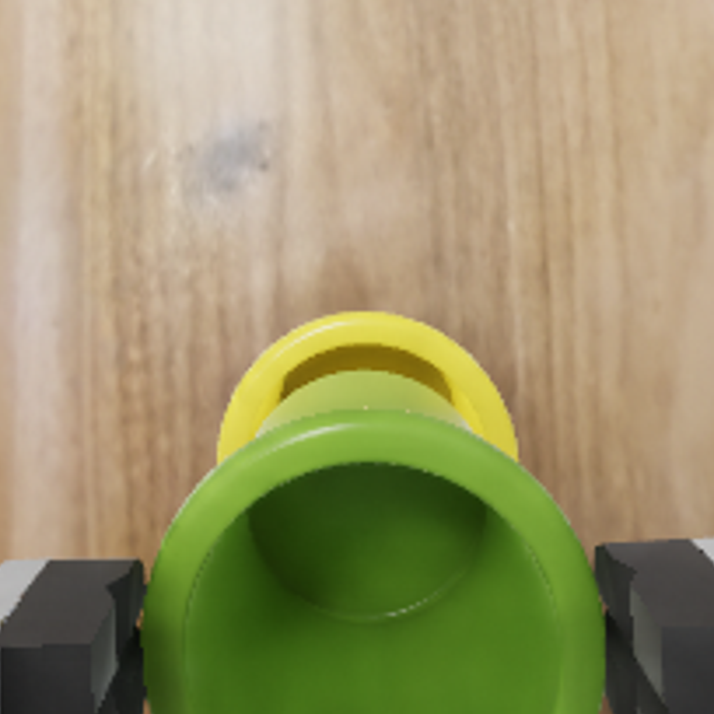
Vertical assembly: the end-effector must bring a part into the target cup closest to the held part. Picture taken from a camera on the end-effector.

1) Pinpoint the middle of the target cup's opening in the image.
[366, 470]
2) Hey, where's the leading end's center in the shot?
[365, 494]
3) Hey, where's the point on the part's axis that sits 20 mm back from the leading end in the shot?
[368, 567]
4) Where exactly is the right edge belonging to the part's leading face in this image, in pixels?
[491, 494]
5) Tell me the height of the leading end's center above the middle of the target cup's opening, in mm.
17 mm
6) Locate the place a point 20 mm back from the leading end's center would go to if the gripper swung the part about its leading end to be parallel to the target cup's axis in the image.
[366, 552]
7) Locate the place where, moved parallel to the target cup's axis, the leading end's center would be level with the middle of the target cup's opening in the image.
[365, 458]
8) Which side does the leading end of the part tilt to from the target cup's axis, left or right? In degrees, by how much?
Left, 1 degree
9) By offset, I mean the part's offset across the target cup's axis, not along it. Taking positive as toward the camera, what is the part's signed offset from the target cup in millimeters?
+2 mm
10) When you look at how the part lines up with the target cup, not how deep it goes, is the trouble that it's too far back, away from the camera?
No
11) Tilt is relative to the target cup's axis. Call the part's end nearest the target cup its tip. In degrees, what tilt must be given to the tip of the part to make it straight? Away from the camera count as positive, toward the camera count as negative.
+5°
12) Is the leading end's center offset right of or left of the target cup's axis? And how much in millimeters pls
0 mm
